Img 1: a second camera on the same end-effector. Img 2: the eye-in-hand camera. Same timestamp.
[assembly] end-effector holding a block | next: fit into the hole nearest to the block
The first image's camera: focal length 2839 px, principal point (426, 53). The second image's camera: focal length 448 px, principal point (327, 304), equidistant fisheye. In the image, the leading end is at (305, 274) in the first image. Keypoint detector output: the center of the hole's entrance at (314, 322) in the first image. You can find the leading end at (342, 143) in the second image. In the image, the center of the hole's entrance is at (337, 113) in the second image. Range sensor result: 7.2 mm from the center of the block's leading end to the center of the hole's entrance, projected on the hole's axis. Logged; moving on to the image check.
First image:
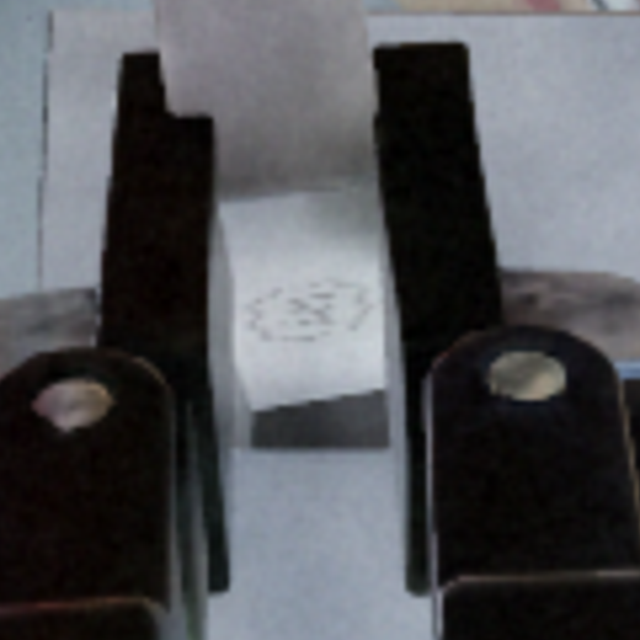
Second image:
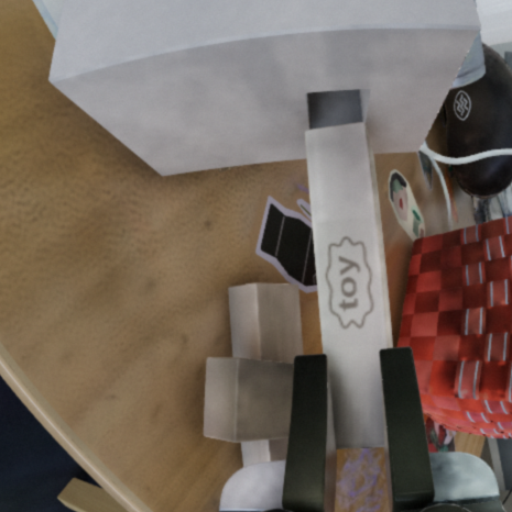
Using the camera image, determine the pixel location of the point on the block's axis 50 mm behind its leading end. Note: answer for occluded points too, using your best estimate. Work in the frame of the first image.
(279, 126)

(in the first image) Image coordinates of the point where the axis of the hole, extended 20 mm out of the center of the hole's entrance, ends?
(307, 275)

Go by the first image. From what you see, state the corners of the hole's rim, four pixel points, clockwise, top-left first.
(238, 196), (393, 197), (392, 451), (232, 450)

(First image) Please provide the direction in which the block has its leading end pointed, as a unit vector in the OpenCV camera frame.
[0.00, 0.31, 0.95]

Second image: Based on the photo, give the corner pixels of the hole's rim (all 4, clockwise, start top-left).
(304, 93), (370, 88), (364, 131), (310, 134)

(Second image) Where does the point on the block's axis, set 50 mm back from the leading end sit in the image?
(360, 336)

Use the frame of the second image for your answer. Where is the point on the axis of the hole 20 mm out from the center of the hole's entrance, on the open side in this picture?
(344, 185)

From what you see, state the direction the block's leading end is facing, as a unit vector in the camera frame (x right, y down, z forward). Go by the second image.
[-0.09, -1.00, 0.03]

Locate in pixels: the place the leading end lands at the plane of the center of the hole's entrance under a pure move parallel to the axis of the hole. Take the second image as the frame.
(339, 118)

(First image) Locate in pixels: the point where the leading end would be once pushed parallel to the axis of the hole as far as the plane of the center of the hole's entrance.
(308, 290)

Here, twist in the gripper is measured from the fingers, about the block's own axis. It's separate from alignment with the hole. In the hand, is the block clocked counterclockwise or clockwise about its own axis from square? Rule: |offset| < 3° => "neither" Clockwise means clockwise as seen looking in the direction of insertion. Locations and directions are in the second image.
Counterclockwise

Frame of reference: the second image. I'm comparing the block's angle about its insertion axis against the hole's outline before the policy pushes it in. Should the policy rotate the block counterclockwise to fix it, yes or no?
No.

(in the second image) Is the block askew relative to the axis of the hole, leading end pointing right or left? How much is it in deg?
0°

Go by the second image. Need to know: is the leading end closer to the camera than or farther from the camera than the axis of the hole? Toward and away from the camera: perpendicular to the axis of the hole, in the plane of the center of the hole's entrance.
Farther

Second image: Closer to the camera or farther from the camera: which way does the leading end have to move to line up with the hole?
Closer

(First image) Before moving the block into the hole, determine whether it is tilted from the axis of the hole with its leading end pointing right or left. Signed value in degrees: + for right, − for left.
0

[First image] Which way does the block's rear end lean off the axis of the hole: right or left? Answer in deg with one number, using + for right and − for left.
0
